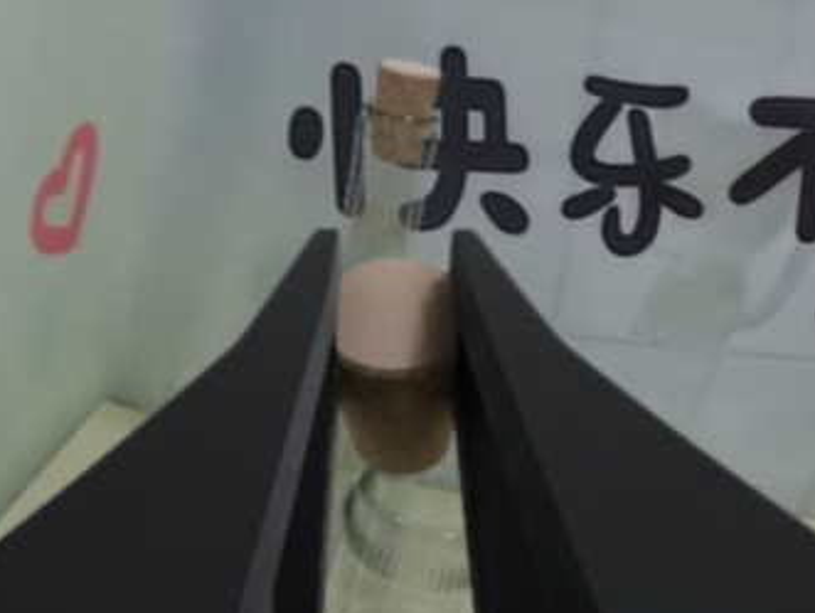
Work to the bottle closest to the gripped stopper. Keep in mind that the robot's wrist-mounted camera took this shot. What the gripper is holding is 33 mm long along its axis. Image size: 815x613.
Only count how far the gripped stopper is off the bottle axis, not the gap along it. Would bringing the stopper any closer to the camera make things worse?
No
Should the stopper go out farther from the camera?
No
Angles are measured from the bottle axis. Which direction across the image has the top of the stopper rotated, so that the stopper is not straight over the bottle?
Left
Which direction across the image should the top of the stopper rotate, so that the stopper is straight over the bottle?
Right
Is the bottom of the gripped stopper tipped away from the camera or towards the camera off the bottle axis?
away
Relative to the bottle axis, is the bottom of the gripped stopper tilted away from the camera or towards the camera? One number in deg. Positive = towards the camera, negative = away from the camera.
-21
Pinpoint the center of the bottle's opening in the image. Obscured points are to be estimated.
[442, 479]
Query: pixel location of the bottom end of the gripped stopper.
[402, 436]
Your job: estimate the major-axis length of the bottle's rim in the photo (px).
131
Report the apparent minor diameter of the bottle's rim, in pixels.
79
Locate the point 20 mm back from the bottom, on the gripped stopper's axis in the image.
[398, 367]
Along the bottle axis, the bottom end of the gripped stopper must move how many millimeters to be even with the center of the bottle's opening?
6.5 mm
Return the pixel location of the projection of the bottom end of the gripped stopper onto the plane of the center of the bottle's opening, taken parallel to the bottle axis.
[395, 463]
